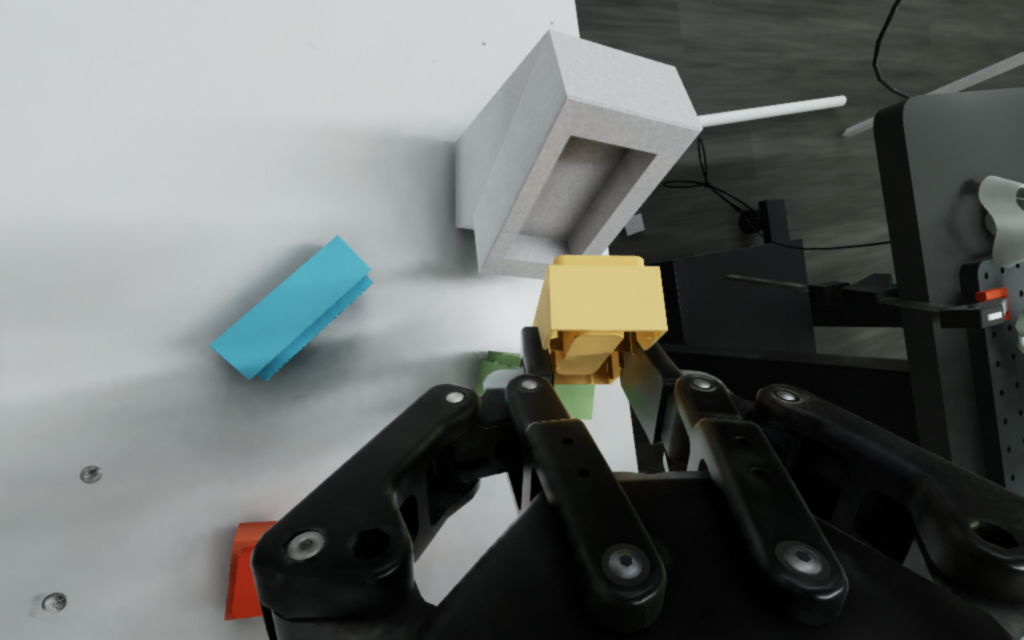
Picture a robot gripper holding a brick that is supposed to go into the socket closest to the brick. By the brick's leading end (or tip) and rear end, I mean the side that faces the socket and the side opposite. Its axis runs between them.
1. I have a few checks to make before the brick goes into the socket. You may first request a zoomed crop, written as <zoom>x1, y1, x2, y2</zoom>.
<zoom>430, 40, 820, 430</zoom>
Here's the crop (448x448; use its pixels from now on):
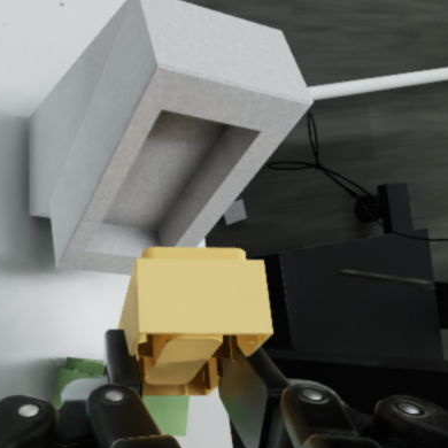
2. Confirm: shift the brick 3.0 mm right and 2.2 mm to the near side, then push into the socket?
No. Swing the brick's rear end 8 deg right and 7 deg to the near side, pivoting on its leading end. Roll it 17 deg clockwise, as seen from its rear end. Then make that move, and slide it straight in.
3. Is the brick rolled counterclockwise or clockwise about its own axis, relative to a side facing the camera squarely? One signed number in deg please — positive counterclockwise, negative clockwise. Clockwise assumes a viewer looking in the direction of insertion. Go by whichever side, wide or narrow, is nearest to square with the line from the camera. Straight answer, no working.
-12
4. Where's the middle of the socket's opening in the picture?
(163, 197)
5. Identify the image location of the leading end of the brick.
(174, 293)
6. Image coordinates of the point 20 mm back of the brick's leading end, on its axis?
(179, 357)
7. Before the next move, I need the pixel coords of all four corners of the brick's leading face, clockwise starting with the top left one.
(143, 245), (248, 247), (197, 327), (121, 326)
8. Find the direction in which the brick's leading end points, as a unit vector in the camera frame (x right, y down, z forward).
[-0.01, -0.94, 0.35]
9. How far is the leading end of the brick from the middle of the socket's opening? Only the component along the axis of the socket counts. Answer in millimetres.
34.6 mm
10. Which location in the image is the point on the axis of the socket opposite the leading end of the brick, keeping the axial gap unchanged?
(184, 287)
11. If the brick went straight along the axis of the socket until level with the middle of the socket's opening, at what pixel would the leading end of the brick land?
(155, 204)
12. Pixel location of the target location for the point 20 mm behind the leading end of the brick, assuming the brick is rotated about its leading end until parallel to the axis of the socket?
(188, 353)
